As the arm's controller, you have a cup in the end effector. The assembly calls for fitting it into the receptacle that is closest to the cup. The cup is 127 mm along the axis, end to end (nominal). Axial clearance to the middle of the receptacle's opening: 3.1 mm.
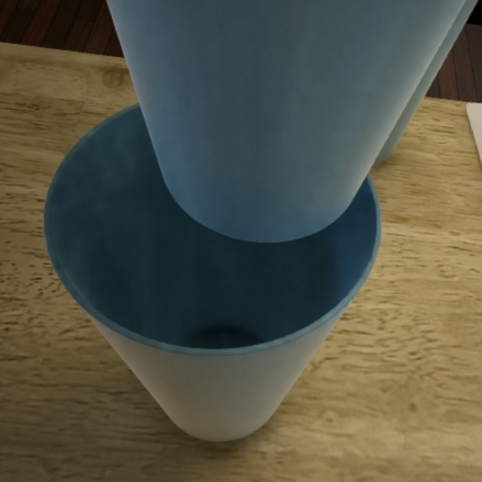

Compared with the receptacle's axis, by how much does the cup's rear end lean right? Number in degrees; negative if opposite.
1.4
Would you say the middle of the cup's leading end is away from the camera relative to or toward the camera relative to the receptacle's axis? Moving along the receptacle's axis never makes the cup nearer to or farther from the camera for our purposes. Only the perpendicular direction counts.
away
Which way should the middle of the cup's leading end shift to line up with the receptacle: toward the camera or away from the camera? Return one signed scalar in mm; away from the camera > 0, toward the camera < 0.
-11
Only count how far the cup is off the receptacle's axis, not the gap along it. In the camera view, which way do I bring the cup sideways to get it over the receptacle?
To the left
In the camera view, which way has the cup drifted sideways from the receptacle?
To the right
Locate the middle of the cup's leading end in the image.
(261, 167)
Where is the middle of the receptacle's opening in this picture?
(219, 202)
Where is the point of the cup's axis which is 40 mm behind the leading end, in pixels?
(275, 43)
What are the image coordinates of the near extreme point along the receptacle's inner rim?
(211, 349)
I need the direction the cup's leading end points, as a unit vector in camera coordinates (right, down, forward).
[-0.15, 0.54, 0.83]
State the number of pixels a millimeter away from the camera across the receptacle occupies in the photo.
3.0
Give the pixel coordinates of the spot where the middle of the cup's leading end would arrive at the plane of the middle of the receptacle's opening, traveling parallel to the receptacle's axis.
(261, 174)
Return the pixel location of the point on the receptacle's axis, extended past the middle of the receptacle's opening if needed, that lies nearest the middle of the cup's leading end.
(219, 195)
